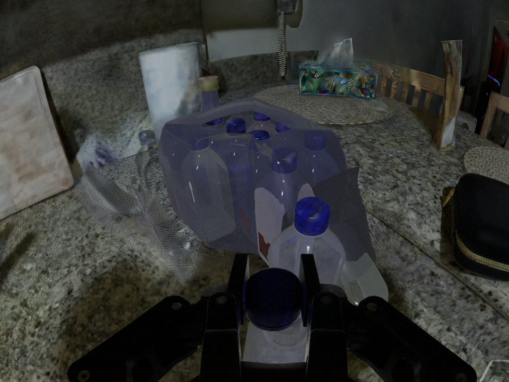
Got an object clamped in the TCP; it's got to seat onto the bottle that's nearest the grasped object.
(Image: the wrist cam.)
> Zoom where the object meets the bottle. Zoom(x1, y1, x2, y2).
zoom(210, 240, 330, 360)
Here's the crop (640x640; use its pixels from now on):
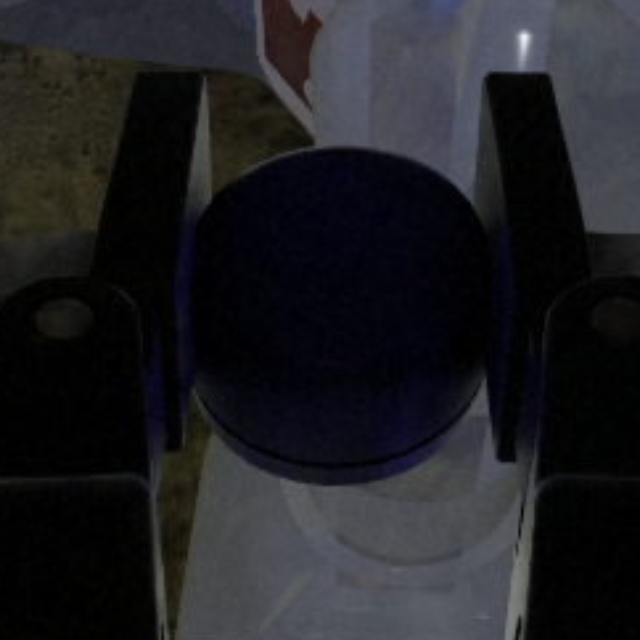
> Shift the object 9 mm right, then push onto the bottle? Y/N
No. Swing the object's rear end 6.5 degrees closer to the camera, pivoting on its leading end. Then make that move, and guide it straight on.
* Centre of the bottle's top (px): (420, 394)
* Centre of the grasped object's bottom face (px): (338, 361)
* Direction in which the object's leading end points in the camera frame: [0.05, 0.87, 0.49]
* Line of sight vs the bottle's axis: 27.0 degrees
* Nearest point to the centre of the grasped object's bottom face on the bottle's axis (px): (424, 365)
